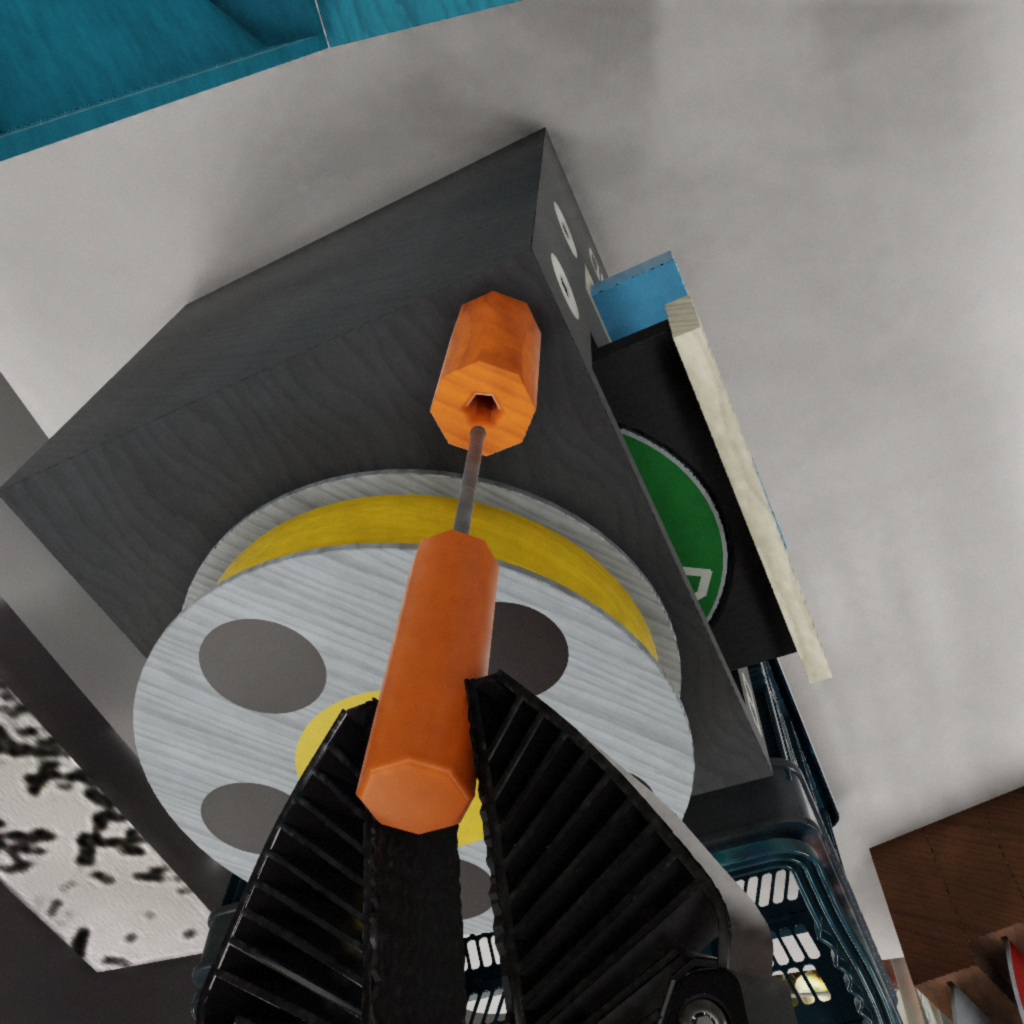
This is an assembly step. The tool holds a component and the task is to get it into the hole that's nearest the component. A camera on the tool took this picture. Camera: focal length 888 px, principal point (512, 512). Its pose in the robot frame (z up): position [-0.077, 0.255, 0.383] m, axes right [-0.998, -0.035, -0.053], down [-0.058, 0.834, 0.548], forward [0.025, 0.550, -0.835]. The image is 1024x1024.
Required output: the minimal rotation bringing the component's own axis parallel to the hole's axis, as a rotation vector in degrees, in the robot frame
[0, 0, 0]
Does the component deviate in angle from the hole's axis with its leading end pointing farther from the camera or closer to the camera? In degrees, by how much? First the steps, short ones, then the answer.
If it were straight, the component would be seen about 28° from end-on
It's seen about 29° from end-on
Its back end leans 29 - 28 = 1° farther from the camera, so its leading end points closer to the camera
Answer: Closer, 1°
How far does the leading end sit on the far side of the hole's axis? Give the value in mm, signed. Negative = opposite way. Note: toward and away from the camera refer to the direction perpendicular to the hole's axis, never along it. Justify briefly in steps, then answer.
Leading end at (478, 430), hole at (482, 410)
Gap along the axis ≈ 6.6 mm
Pushed straight in, it lands at (481, 416)
Its miss has a component of 6.1 px farther from the camera
Scale that way ≈ 4.01 px/mm
Offset = 6.1 / 4.01 = 1.5 mm
Answer: 1.5
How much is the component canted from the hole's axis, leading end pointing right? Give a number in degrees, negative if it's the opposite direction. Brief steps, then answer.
Leading end at (478, 430)
50 mm back along its center line: (454, 569)
If it were straight, that would be at (453, 568)
The difference has a component of 0.6 px right
At about 5.89 px/mm, that's 0.6 / 5.89 = 0.1 mm
Its back end leans asin(0.1 / 50) = 0° that way
Answer: 0
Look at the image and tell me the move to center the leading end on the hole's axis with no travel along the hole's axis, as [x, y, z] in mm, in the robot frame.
[-0.3, -1.5, 0.0]
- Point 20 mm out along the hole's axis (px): (474, 454)
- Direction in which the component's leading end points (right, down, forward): [0.05, -0.55, 0.83]
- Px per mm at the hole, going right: 4.5
